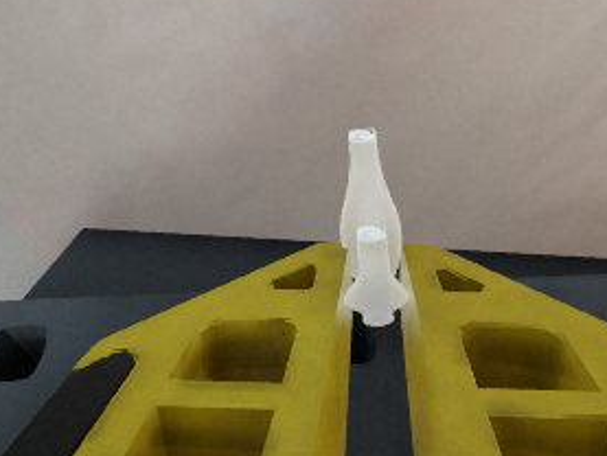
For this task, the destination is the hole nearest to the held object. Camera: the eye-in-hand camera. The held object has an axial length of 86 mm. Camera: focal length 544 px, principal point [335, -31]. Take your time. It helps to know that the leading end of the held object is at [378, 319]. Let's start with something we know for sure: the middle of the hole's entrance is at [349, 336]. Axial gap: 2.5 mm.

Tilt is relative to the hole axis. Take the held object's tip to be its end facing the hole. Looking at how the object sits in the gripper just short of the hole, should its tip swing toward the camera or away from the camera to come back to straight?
Its tip should swing 13° toward the camera.

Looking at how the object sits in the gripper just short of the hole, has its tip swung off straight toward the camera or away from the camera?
Its tip has swung 13° away from the camera.

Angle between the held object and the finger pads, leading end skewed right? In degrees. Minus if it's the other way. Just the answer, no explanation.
1

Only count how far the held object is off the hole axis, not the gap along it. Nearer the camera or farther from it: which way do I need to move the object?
Nearer the camera.

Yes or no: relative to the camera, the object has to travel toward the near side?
Yes

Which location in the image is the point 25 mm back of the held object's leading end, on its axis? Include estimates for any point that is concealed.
[376, 299]

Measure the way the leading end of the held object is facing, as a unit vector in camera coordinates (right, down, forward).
[0.07, 0.64, 0.77]

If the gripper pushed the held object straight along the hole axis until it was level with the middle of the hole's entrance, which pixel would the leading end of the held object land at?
[377, 324]

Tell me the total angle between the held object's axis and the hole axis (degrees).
13
